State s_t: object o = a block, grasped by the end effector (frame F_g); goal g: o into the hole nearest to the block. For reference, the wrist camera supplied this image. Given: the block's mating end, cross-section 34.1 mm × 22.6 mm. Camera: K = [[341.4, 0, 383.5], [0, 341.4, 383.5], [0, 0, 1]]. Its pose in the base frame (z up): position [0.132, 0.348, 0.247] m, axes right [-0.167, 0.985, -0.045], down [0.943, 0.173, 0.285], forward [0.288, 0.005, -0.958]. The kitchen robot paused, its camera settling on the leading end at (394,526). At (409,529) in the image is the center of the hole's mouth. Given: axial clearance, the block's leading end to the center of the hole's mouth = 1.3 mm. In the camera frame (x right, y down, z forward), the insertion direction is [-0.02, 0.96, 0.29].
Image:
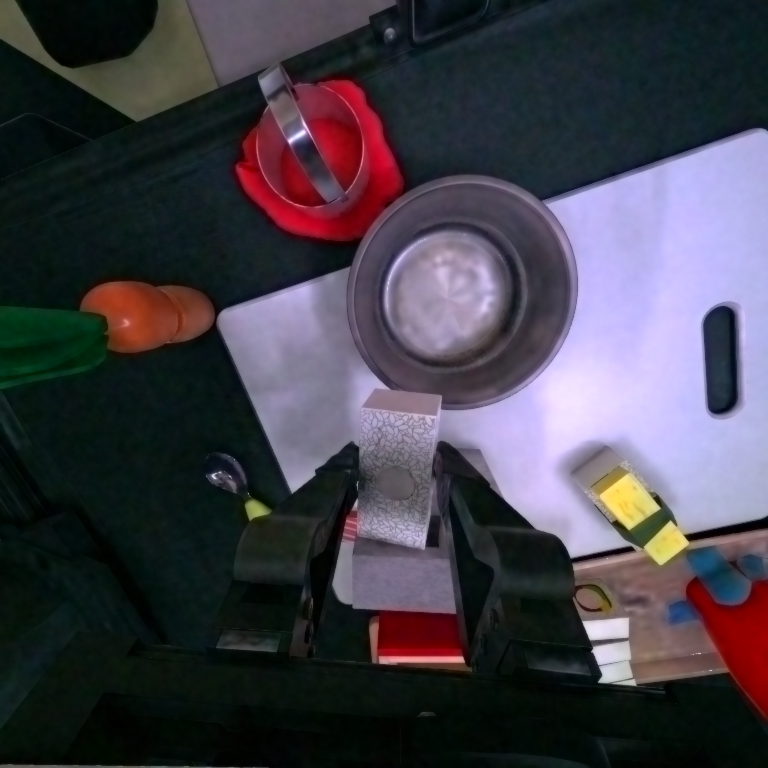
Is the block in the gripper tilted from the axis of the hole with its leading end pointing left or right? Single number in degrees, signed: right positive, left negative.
0
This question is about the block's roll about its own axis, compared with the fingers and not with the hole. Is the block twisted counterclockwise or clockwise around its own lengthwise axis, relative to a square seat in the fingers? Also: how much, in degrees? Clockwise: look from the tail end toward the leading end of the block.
clockwise, 11°
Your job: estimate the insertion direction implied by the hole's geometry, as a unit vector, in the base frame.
[0.99, 0.15, 0.00]
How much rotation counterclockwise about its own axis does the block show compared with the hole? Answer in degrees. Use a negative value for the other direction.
-12
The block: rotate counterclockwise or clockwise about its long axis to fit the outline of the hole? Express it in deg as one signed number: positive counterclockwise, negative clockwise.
12
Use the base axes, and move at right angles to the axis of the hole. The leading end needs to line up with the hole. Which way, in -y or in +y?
+y
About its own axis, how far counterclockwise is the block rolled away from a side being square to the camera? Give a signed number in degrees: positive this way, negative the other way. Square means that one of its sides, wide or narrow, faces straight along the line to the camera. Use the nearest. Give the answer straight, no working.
-11
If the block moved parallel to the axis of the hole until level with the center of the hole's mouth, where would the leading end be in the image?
(394,528)
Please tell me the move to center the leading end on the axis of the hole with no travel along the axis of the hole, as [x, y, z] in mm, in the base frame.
[-1.1, 7.4, 0.2]
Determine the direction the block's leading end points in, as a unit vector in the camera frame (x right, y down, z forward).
[-0.02, 0.93, 0.37]
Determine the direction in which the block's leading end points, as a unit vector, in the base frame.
[0.99, 0.15, -0.09]
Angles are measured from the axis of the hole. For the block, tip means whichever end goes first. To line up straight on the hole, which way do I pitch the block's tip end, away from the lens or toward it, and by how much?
Toward the lens, 5°
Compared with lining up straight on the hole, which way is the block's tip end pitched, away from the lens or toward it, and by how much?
Away from the lens, 5°
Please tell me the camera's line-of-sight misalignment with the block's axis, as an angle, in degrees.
46°
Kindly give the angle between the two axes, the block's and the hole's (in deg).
5°
